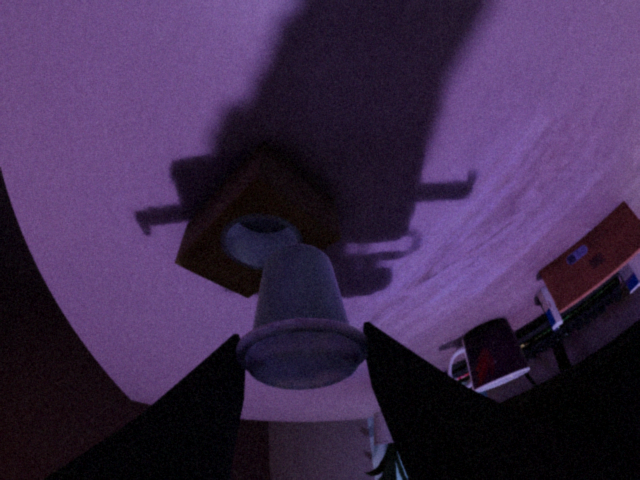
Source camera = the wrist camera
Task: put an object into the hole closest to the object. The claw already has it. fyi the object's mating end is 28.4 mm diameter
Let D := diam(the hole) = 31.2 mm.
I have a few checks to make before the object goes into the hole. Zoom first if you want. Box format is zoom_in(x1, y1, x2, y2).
zoom_in(130, 150, 460, 480)
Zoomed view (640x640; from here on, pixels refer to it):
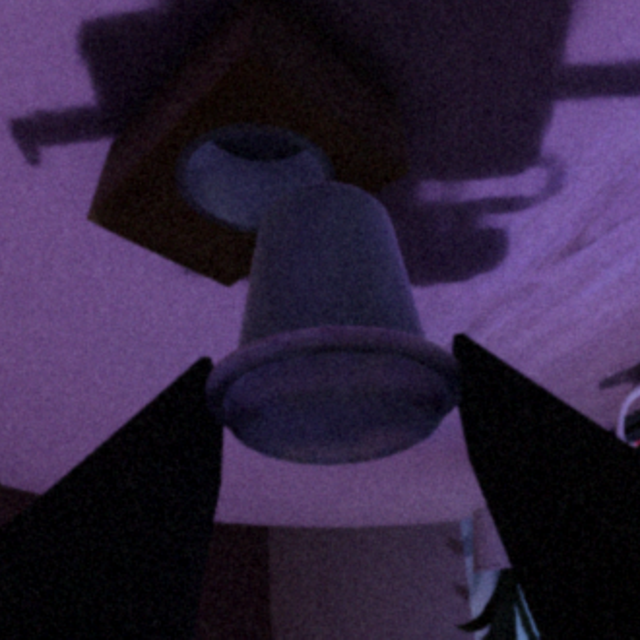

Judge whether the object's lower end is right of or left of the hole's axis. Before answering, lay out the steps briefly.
Leading end at (325, 226), hole at (255, 183)
Gap along the axis ≈ 17.4 mm
Pushed straight in, it lands at (323, 160)
Its miss has a component of 67.5 px right
Scale that way ≈ 4.62 px/mm
Offset = 67.5 / 4.62 = 14.6 mm
=> right

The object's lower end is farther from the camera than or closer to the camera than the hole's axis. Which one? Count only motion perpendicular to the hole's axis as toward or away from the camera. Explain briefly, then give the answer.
Leading end at (325, 226), hole at (255, 183)
Gap along the axis ≈ 17.4 mm
Pushed straight in, it lands at (323, 160)
Its miss has a component of 25.3 px closer to the camera
Scale that way ≈ 3.16 px/mm
Offset = 25.3 / 3.16 = 8.0 mm
=> closer

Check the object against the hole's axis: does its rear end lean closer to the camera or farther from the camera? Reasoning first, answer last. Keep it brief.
Leading end at (325, 226)
30 mm back along its center line: (333, 365)
If it were straight, that would be at (331, 375)
The difference has a component of 8.6 px closer to the camera
At about 2.39 px/mm, that's 8.6 / 2.39 = 3.6 mm
Its rear end leans asin(3.6 / 30) = 7° that way, so its leading end points farther from the camera
=> closer

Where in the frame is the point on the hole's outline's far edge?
(256, 226)

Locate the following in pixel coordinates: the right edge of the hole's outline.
(325, 186)

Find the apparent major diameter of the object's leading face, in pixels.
128 px

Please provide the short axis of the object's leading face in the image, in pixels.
89 px

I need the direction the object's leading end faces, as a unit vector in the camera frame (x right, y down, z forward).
[-0.09, -0.65, 0.76]
